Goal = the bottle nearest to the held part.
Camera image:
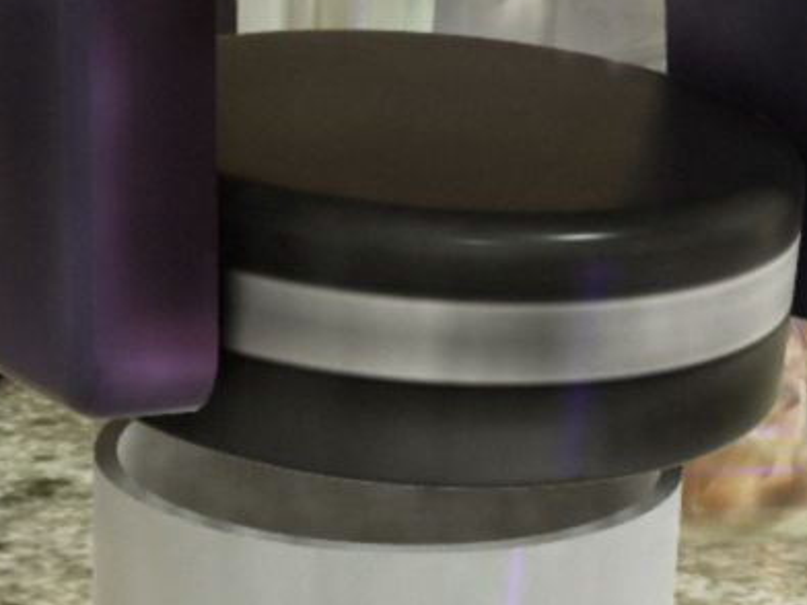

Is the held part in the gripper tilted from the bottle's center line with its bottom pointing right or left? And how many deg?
1 degree left

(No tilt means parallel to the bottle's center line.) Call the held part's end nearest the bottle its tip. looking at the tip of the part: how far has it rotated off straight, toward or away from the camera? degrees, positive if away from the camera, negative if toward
+3°

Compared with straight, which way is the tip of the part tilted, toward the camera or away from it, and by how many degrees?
Away from the camera, 3°

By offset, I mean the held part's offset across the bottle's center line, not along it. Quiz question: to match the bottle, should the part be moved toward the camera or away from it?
Toward it

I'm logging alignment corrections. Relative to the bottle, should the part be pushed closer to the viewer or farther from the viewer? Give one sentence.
It should be pushed closer to the viewer.
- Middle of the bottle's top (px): (393, 450)
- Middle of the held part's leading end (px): (429, 357)
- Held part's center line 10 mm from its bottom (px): (440, 188)
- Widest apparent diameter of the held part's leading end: 722 px
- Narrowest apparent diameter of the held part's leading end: 241 px
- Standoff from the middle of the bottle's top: 3.5 mm
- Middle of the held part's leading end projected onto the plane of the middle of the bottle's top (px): (427, 416)
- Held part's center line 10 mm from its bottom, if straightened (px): (436, 185)
